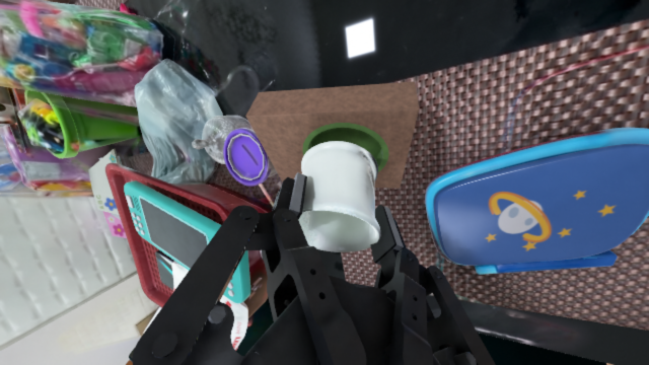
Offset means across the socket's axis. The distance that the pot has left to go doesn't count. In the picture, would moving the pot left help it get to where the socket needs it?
No

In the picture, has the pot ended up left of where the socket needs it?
Yes

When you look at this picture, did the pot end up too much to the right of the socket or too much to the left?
left

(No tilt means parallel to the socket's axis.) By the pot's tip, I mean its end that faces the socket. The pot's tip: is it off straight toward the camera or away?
Away, by 4°.

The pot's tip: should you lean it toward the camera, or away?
toward

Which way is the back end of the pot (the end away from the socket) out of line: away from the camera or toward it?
Toward it
